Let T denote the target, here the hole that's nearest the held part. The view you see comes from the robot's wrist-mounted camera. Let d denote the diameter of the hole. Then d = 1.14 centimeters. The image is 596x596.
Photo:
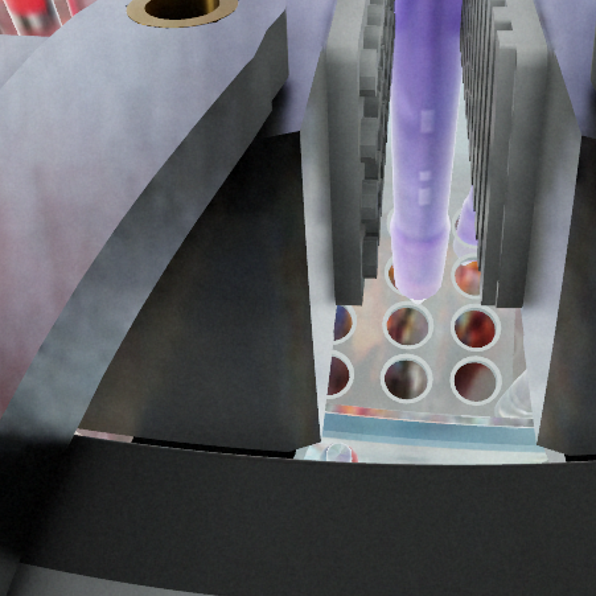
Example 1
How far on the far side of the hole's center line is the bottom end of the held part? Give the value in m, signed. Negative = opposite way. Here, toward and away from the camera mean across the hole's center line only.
-0.003

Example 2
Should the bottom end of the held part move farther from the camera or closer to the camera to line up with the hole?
farther

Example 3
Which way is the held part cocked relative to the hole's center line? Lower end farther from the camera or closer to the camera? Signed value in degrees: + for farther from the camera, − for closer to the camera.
-1

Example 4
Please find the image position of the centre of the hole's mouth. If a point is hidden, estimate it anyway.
(408, 324)

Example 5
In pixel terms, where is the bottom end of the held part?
(417, 301)

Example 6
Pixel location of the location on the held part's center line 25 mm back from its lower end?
(419, 262)

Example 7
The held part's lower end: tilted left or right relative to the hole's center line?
right

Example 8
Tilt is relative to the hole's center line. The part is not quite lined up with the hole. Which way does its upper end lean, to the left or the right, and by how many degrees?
To the left, 4°

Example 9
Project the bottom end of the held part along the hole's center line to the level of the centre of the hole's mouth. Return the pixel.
(408, 336)

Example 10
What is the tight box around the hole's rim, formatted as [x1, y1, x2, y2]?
[386, 304, 429, 345]
